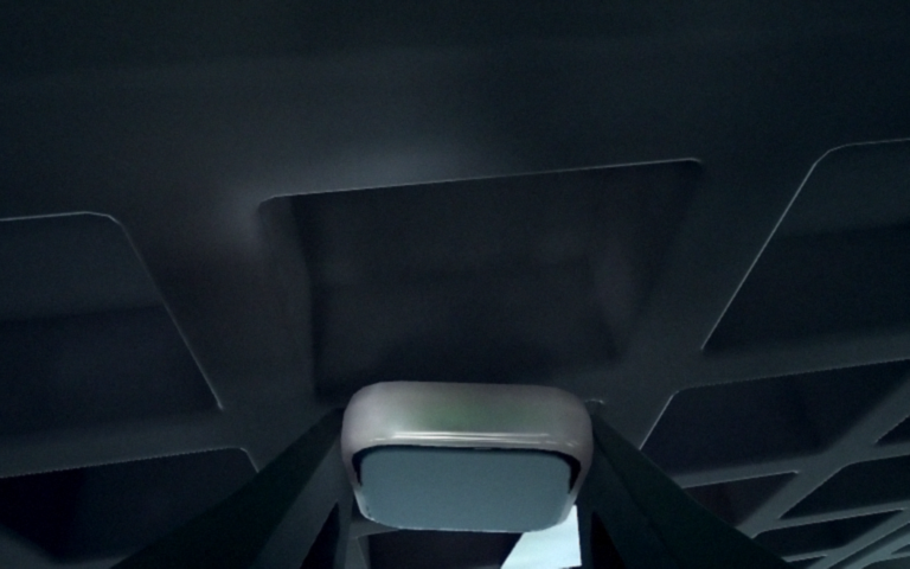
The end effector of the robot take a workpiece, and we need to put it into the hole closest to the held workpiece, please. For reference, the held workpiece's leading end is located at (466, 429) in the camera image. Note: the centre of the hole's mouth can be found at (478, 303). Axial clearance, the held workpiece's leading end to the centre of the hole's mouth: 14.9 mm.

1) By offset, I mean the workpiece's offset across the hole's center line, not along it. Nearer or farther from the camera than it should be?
farther
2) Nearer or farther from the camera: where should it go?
nearer
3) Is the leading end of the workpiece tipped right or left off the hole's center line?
right
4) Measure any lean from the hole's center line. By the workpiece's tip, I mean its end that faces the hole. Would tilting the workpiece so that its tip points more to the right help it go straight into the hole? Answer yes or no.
no
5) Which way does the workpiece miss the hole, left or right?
left
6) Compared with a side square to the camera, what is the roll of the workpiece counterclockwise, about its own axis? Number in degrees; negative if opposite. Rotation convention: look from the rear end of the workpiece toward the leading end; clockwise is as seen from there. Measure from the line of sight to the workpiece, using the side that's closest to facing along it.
0
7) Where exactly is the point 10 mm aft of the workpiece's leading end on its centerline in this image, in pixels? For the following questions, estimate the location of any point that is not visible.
(464, 487)
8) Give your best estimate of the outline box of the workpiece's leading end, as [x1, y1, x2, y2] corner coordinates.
[354, 370, 583, 473]
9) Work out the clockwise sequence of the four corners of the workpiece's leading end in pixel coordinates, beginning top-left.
(354, 370), (583, 377), (551, 473), (377, 468)
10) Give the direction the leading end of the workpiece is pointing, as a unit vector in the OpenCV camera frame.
[0.03, -0.83, 0.56]
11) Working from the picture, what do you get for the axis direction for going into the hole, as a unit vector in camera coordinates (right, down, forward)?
[-0.15, -0.81, 0.56]
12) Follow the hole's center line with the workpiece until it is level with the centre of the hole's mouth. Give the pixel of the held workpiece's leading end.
(453, 351)
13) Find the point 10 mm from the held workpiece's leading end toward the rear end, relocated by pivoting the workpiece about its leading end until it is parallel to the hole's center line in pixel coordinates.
(476, 487)
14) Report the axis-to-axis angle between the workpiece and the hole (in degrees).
10°
